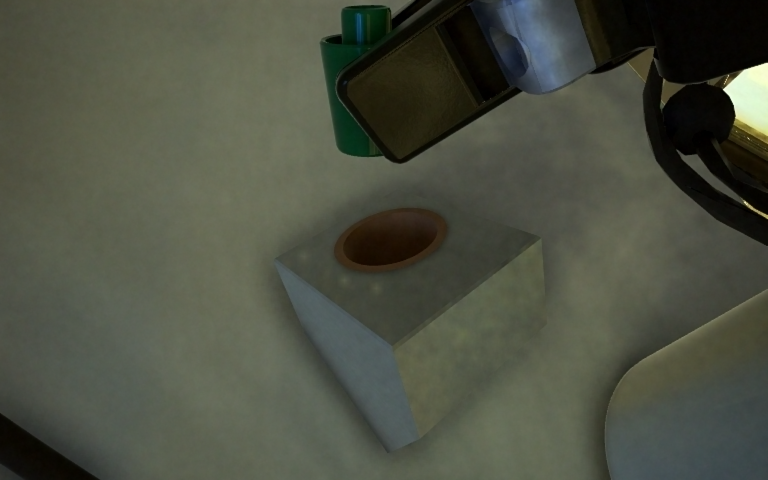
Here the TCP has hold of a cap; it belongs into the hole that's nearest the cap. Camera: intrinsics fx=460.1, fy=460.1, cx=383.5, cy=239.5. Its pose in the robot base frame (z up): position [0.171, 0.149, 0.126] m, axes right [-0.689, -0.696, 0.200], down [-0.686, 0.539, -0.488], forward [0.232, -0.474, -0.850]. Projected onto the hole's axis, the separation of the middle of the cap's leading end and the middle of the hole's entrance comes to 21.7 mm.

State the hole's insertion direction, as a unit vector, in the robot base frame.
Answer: [-0.61, 0.05, -0.79]
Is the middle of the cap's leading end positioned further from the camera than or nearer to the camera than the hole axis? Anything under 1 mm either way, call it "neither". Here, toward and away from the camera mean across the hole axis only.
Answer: further
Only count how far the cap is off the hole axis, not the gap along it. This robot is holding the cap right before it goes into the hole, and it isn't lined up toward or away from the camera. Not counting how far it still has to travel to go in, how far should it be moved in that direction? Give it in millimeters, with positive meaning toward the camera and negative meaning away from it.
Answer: +4 mm
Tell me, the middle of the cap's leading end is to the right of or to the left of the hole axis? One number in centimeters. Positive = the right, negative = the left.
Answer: 0.1
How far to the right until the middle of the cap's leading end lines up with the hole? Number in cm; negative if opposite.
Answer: -0.1
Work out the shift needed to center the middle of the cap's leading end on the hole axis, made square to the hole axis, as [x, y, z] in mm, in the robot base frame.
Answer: [-2.1, 3.7, 1.9]
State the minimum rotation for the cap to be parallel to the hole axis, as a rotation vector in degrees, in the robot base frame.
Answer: [-7, 8, 6]
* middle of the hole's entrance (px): (389, 236)
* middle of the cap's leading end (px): (371, 145)
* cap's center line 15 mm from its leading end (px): (368, 75)
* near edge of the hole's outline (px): (396, 262)
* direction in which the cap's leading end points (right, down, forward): [0.02, 0.86, 0.51]
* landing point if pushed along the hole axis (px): (392, 226)
